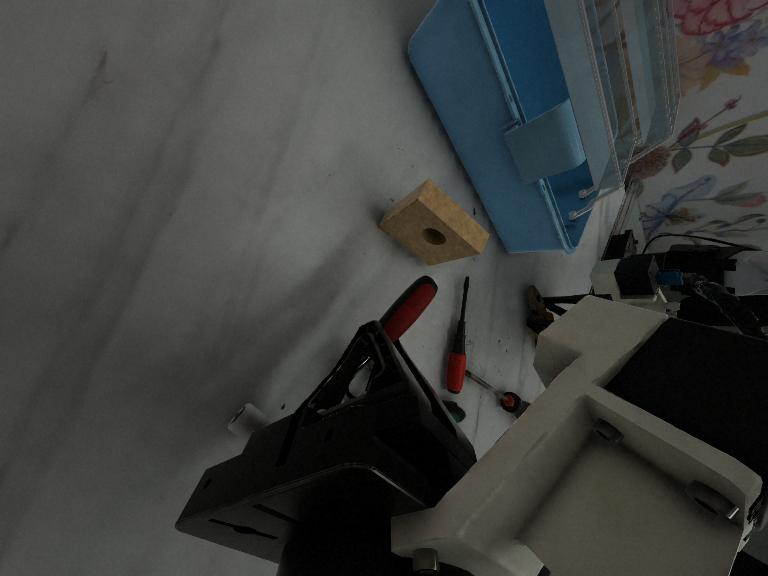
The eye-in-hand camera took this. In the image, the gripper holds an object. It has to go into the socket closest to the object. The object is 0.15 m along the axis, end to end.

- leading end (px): (431,280)
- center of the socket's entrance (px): (433,236)
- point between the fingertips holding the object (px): (380,335)
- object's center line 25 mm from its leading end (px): (408,305)
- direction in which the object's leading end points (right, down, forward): [0.68, -0.69, 0.24]
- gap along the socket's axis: 33.6 mm
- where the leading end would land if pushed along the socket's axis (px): (449,242)
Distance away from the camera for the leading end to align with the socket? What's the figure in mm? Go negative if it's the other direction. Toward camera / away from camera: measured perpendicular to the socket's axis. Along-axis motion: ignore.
1.6
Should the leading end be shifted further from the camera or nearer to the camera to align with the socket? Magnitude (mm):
1.6 mm further
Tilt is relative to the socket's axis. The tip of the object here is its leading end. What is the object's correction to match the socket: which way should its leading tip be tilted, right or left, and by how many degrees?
Left, 16.6 degrees
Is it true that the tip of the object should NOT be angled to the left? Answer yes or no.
no
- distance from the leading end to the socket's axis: 12.8 mm
